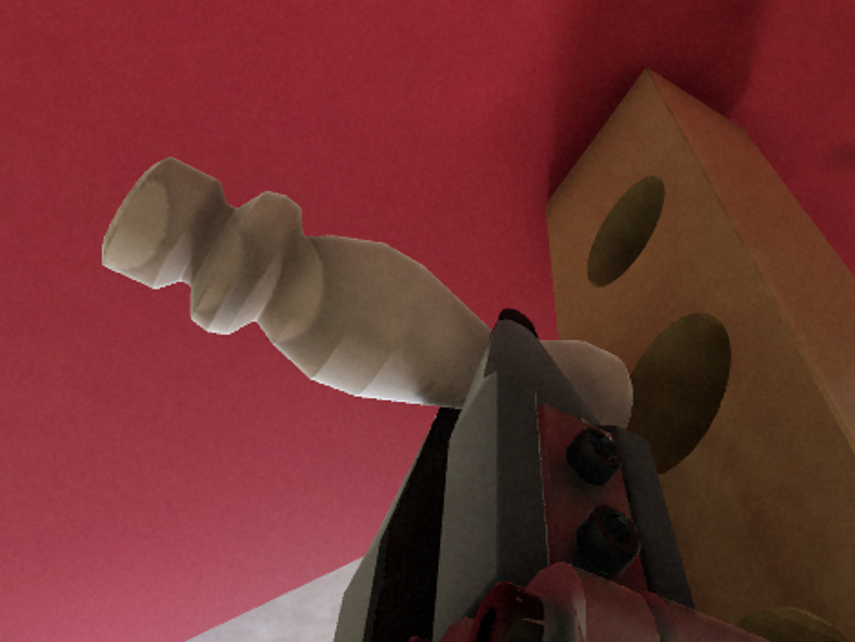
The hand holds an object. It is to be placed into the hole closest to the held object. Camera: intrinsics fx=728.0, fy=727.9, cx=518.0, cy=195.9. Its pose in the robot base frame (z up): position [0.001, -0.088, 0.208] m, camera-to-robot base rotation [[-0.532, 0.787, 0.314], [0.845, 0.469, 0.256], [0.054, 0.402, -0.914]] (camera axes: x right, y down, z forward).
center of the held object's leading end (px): (594, 426)
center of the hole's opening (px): (668, 391)
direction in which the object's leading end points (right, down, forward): [0.84, 0.49, 0.25]
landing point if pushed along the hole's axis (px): (637, 447)
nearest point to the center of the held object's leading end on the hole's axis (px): (626, 370)
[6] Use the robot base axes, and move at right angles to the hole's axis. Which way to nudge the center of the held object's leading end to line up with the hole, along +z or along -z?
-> -z
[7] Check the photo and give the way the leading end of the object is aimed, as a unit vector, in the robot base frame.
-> [0.02, 1.00, 0.02]
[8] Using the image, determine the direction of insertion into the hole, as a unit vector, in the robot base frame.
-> [0.00, 1.00, 0.00]
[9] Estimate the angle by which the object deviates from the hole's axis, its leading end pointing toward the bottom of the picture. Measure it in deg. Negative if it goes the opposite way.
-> 1
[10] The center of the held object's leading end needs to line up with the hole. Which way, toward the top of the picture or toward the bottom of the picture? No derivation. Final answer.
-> up
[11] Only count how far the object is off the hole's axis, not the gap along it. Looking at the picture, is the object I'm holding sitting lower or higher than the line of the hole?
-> lower
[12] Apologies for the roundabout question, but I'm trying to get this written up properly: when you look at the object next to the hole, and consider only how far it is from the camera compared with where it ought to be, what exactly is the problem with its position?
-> It's too far from the camera
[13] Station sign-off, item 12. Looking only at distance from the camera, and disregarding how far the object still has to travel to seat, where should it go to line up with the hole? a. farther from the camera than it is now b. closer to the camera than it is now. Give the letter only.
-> b
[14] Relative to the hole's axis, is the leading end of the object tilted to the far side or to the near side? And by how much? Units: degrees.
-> 0°
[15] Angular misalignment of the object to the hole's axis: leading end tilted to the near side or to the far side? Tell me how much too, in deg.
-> 0°
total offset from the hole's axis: 10.5 mm
